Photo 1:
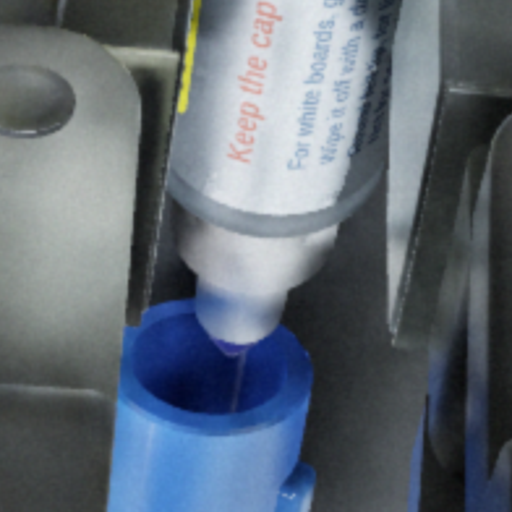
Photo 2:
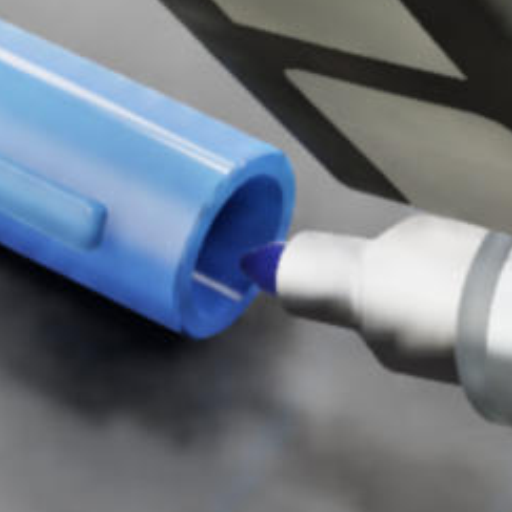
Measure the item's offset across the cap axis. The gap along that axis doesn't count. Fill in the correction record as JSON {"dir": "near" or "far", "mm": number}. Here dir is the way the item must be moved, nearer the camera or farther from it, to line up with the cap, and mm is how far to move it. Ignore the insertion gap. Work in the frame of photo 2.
{"dir": "far", "mm": 1}

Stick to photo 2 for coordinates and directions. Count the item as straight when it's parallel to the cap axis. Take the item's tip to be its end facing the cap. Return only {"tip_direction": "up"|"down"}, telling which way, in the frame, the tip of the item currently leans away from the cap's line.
{"tip_direction": "down"}

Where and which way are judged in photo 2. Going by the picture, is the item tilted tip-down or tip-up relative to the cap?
tip-down

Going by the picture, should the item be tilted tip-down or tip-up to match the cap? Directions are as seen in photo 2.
tip-up

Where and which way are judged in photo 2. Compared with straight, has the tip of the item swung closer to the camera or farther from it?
farther

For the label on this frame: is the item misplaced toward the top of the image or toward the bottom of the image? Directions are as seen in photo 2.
Bottom

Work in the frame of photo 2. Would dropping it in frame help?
No
